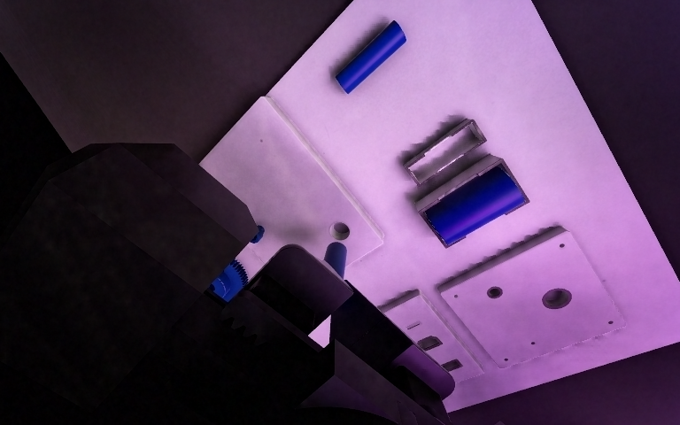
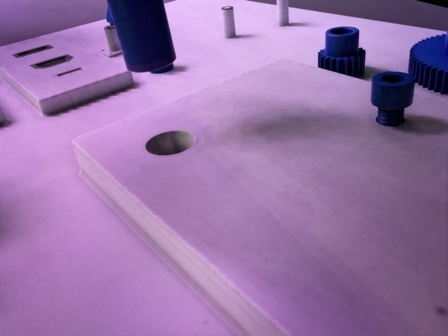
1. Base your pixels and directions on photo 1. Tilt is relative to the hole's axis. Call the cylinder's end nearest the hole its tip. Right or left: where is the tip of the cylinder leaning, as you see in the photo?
left
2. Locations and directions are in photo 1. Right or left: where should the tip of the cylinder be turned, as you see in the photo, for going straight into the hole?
right
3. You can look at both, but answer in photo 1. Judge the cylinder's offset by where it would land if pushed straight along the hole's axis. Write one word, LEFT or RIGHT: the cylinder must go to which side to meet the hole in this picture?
LEFT
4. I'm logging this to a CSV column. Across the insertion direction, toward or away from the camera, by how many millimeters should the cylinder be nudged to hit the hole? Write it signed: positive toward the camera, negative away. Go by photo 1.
2.8
